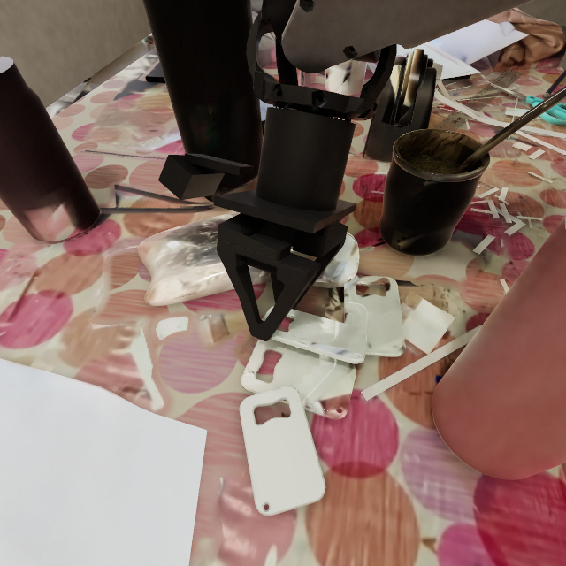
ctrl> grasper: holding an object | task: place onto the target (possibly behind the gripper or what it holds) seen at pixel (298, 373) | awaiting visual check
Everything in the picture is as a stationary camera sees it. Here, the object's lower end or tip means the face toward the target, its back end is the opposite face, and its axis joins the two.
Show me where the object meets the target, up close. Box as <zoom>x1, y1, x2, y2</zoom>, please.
<zoom>150, 250, 410, 510</zoom>
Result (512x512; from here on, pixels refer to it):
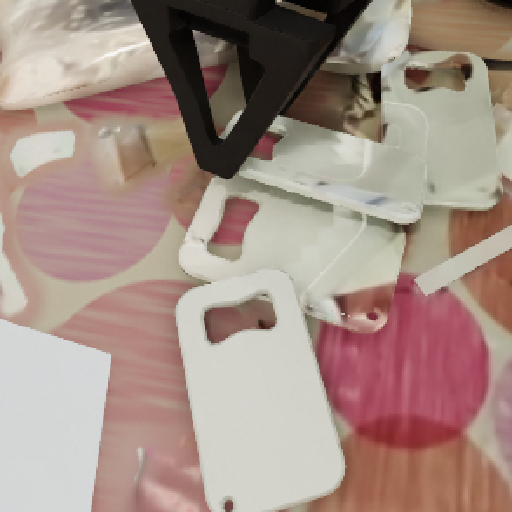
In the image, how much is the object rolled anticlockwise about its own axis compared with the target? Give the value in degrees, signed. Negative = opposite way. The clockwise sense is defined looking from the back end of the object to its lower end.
2
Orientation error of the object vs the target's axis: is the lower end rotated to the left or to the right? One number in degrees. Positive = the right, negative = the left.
-9
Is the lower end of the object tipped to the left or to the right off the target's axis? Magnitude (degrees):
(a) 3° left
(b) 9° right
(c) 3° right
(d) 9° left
d
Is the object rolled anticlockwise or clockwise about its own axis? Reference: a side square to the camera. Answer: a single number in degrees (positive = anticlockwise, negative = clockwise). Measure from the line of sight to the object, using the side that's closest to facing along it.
-4
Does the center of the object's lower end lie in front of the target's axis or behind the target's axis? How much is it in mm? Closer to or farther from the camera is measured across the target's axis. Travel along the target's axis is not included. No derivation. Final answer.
28 mm behind
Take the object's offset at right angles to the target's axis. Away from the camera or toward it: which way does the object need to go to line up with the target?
toward
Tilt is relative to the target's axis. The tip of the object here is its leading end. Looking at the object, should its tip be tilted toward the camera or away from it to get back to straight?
away
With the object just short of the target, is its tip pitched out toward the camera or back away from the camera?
Out toward the camera
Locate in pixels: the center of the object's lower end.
x=319, y=165
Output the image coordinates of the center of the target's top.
x=292, y=243
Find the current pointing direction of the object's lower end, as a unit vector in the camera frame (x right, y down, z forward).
[-0.16, 0.90, 0.41]
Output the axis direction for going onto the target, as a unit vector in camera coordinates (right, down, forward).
[0.04, 0.64, 0.77]
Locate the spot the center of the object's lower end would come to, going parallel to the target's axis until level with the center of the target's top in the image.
x=318, y=182
